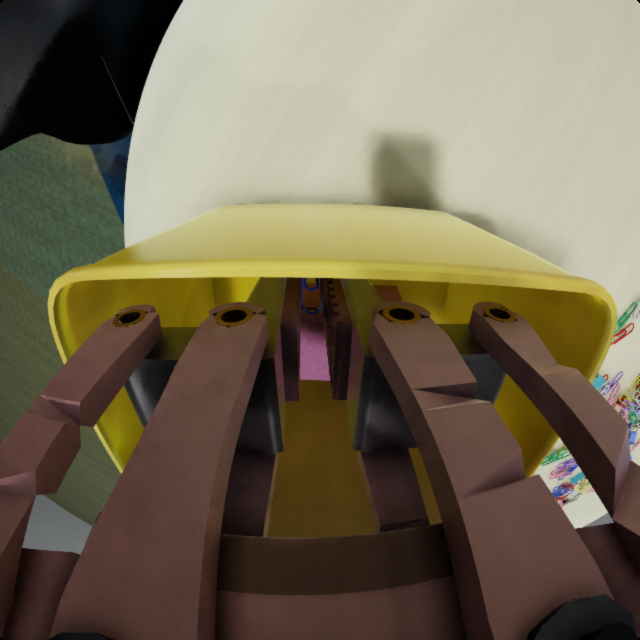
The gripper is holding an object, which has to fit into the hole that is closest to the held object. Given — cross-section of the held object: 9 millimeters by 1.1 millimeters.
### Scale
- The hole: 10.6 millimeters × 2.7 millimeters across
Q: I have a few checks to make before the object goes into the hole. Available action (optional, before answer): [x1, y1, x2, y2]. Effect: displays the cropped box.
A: [270, 260, 370, 360]
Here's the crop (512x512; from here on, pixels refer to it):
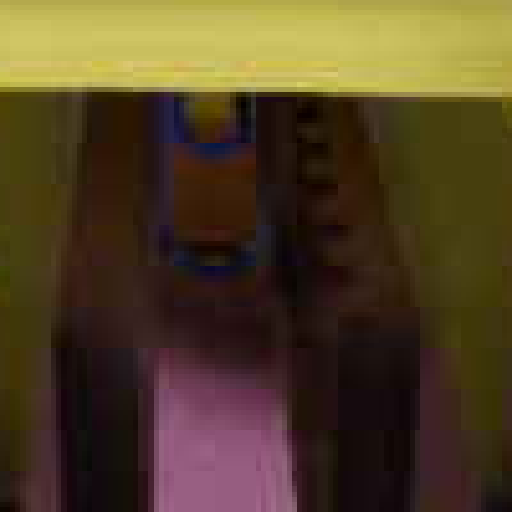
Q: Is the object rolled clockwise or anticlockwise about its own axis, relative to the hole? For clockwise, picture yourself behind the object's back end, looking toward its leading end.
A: clockwise
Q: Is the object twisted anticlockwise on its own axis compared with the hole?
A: no
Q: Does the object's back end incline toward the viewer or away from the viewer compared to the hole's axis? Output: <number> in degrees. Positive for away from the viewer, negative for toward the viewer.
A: 0
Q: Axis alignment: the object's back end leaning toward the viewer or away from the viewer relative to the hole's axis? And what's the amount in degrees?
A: 0 degrees
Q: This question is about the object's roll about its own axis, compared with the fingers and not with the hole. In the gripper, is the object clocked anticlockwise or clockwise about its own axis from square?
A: clockwise
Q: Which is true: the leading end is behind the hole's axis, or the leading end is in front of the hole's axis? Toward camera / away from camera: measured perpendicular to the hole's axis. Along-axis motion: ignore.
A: in front
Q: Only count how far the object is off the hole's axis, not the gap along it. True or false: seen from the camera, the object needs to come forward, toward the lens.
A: False
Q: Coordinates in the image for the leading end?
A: [210, 277]
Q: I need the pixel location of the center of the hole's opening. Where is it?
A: [215, 249]
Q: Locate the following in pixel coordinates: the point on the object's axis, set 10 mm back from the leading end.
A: [210, 152]
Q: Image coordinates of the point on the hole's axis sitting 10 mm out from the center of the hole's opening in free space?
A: [214, 130]
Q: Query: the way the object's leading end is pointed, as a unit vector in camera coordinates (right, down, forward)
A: [-0.01, 0.88, 0.47]
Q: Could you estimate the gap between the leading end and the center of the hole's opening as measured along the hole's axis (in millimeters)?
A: 1.3 mm
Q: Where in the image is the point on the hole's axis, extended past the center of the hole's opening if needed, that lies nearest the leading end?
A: [215, 234]
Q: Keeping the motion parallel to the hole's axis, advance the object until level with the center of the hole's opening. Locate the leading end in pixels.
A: [210, 292]
